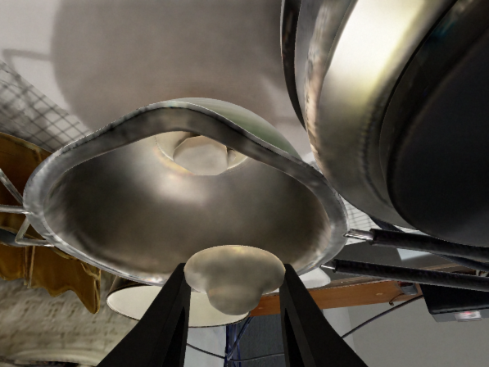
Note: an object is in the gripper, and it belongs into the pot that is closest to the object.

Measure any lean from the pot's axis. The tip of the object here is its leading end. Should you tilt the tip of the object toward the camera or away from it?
toward
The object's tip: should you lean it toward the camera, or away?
toward
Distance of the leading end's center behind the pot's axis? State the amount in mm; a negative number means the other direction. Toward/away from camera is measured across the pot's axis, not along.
-13.4
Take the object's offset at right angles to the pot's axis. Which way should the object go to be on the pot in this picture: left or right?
left
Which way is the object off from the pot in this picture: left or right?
right
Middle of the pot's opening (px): (193, 239)
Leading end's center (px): (234, 265)
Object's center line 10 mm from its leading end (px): (234, 292)
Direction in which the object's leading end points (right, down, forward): [0.02, -0.80, 0.59]
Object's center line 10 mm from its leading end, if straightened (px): (233, 292)
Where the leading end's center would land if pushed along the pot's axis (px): (235, 227)
